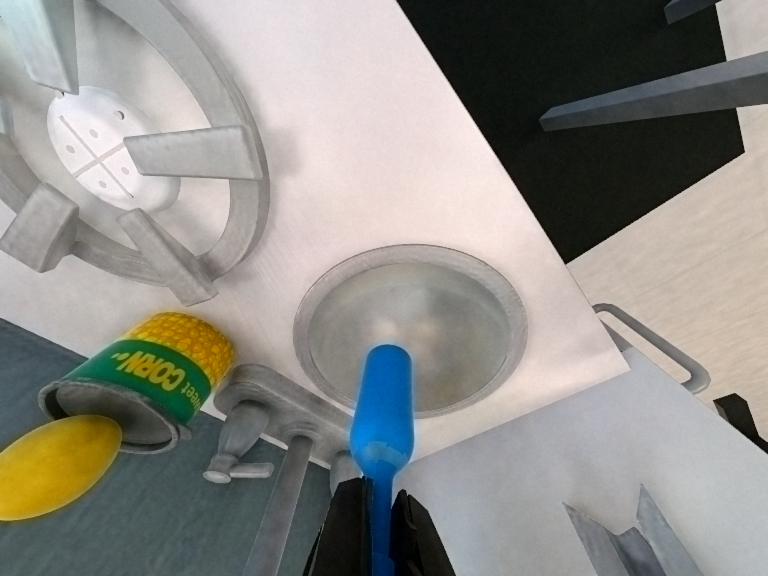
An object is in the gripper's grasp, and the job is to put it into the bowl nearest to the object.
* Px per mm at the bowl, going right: 1.4

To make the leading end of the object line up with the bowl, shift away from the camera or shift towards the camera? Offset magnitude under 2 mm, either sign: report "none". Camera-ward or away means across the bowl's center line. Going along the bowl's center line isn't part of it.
none

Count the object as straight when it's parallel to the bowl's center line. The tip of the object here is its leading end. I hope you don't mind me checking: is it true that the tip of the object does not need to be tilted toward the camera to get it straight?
No

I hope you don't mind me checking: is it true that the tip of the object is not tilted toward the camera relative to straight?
Yes
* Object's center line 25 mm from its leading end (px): [386, 390]
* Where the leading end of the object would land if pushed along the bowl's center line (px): [389, 353]
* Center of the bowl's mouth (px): [407, 354]
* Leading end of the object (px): [389, 360]
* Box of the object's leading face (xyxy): [367, 342, 411, 376]
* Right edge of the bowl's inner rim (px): [509, 352]
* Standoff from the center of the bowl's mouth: 6.7 mm

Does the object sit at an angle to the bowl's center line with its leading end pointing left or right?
Right

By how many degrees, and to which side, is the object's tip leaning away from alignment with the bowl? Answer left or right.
3 degrees, right
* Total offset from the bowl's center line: 13.3 mm
